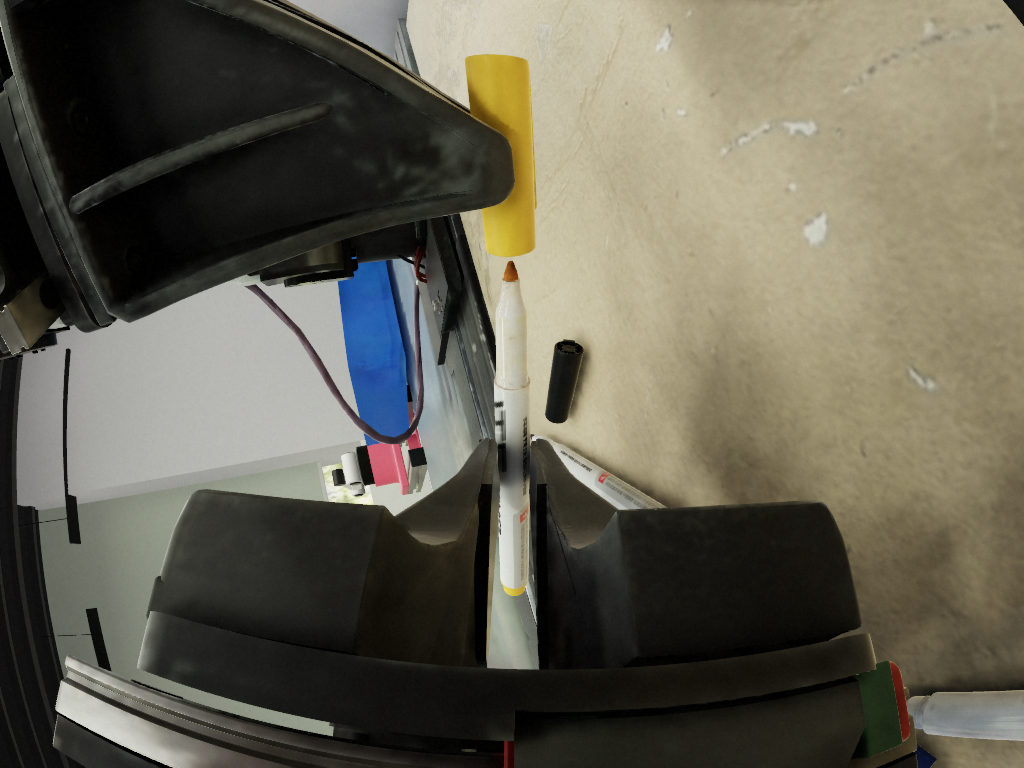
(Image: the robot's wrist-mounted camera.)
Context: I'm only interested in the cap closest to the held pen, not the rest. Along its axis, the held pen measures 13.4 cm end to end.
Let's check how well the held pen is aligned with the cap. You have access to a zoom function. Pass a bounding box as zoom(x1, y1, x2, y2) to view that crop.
zoom(410, 160, 610, 360)
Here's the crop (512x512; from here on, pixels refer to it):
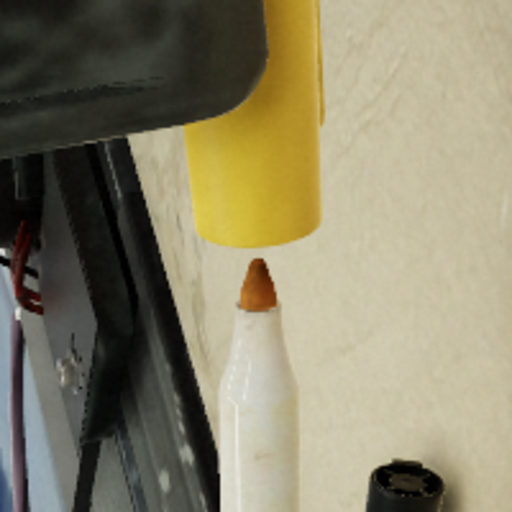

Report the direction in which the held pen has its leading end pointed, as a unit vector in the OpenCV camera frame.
[-0.01, -0.83, -0.55]

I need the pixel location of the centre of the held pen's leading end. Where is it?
(258, 258)

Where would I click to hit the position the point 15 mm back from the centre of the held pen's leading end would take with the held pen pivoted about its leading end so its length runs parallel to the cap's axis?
(269, 396)

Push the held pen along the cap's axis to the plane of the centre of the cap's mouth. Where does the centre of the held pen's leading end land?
(252, 190)

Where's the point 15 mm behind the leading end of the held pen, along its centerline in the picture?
(259, 403)

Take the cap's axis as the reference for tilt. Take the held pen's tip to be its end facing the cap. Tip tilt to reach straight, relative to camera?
5° toward the camera.

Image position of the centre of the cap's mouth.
(258, 222)

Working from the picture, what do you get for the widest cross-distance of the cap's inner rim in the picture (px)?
110 px

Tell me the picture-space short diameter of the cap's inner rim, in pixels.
42 px

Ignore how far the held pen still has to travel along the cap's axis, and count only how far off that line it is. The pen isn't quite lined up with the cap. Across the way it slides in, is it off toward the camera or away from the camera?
away

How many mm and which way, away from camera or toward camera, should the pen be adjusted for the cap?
7.8 mm toward the camera.

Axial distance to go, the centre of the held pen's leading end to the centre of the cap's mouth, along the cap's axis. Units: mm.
6.9 mm

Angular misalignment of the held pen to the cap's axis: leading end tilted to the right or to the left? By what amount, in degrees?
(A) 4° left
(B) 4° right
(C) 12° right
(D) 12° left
B

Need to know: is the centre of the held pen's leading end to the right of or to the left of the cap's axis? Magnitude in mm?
left, 0.3 mm
